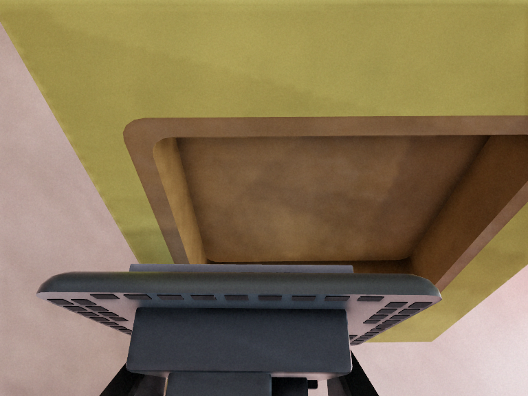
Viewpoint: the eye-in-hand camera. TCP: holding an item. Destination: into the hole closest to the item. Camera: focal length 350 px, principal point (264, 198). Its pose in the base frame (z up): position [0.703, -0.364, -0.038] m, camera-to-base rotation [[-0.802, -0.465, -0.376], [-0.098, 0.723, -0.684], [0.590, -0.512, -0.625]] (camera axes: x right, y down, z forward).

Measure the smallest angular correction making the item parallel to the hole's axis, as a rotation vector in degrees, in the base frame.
[9, 1, -4]
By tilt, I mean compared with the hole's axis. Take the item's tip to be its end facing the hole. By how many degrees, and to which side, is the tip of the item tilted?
2° to the right
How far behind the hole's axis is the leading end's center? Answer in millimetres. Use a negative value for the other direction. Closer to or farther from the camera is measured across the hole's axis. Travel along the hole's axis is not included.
14
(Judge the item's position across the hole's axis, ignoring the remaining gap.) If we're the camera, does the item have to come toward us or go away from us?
toward us
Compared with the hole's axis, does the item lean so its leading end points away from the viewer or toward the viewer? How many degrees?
Toward, 9 deg
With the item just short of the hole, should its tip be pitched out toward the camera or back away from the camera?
Back away from the camera
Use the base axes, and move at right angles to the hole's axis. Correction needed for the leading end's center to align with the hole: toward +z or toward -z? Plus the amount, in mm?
+z, 27 mm
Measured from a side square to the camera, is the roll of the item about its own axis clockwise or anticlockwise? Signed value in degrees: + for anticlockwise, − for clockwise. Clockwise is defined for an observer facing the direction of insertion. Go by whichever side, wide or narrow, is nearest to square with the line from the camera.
3
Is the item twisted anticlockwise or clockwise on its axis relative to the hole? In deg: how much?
Anticlockwise, 1 deg
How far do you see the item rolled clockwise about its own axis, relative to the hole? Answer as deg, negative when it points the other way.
-1
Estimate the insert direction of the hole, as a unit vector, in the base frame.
[0.14, -0.99, 0.00]
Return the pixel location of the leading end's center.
(248, 297)
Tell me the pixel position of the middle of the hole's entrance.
(328, 245)
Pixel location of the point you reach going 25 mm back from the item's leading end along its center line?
(245, 390)
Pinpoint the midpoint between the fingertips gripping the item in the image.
(245, 357)
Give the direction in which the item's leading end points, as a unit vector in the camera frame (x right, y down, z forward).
[0.01, -0.87, 0.49]
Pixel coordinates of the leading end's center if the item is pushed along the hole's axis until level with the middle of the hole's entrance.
(248, 272)
